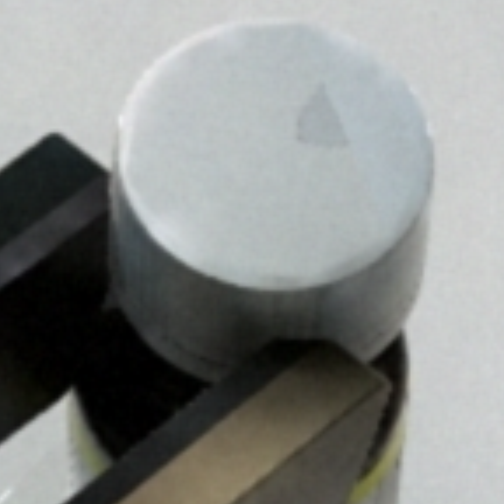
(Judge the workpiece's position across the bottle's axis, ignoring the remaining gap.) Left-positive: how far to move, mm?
1.3 mm
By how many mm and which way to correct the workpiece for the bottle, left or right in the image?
1.3 mm left
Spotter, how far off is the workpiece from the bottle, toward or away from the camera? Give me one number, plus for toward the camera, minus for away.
-1.7 mm
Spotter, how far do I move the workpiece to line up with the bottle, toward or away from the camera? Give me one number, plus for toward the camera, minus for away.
+1.7 mm
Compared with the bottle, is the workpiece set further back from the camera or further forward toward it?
Further back
